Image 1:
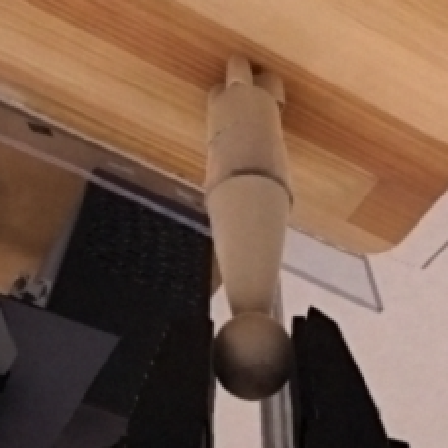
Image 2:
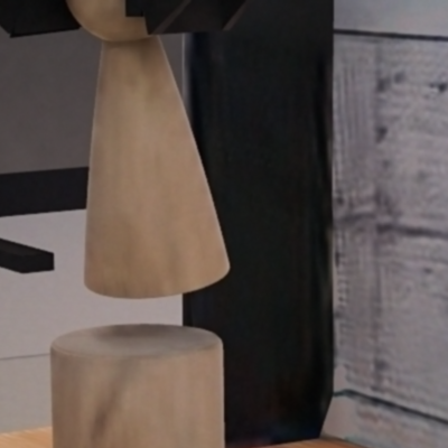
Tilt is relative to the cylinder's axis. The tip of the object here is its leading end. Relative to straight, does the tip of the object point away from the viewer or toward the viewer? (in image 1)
toward

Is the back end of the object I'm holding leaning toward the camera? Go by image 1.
No.

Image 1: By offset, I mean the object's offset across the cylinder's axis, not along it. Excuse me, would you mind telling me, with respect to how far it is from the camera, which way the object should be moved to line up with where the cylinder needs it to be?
Farther from the camera
